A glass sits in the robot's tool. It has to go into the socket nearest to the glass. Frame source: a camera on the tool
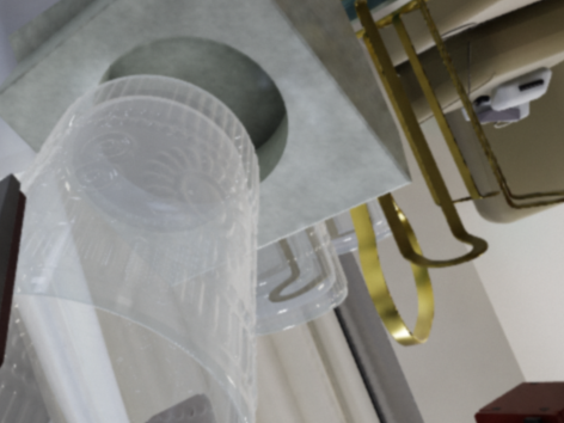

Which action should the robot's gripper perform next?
Move the glass 7.4 mm to the right and 2.5 mm toward the viewer. Then guide it straight in.

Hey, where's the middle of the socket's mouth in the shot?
[186, 127]

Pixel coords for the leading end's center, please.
[156, 158]

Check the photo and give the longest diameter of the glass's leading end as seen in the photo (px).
194 px

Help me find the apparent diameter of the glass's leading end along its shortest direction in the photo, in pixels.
153 px

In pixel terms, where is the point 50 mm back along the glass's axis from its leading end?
[122, 260]

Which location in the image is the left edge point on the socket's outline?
[93, 100]

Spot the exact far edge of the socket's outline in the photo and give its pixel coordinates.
[164, 198]

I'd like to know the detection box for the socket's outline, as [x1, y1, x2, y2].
[92, 36, 287, 203]

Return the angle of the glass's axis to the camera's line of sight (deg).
38.0 degrees

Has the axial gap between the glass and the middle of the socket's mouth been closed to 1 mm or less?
no

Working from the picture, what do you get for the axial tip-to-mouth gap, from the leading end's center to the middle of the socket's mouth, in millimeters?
20.9 mm

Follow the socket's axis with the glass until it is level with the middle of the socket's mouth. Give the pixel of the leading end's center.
[166, 127]

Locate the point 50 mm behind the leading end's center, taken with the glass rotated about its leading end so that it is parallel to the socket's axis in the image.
[124, 258]
